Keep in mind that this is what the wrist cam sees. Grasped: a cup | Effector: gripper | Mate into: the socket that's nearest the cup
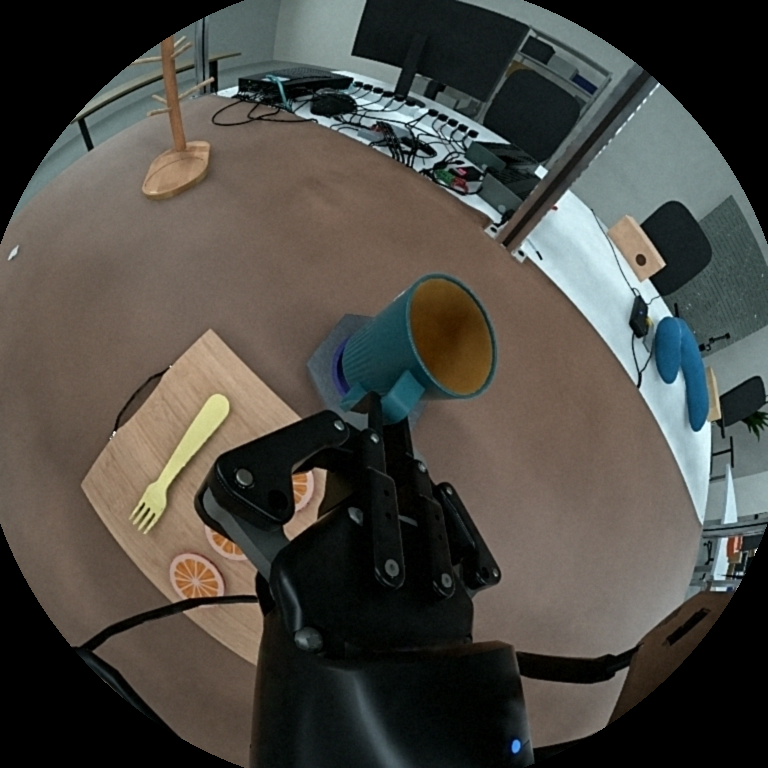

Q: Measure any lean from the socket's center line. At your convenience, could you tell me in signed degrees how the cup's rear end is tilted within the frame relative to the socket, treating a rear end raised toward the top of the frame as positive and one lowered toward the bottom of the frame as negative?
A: -6.2°
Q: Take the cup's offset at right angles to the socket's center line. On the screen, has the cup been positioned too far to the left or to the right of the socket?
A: It has been positioned too far to the left.
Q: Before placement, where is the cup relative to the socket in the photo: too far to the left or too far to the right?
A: It's too far to the left.
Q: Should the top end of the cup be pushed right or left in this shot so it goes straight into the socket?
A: Left.
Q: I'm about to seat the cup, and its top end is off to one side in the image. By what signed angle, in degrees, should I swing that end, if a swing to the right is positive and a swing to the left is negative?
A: -18.3°
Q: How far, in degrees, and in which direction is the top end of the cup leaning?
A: 18.3° to the right
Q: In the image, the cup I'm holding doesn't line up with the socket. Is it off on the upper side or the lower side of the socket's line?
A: lower
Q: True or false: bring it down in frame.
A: False
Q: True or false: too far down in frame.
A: True
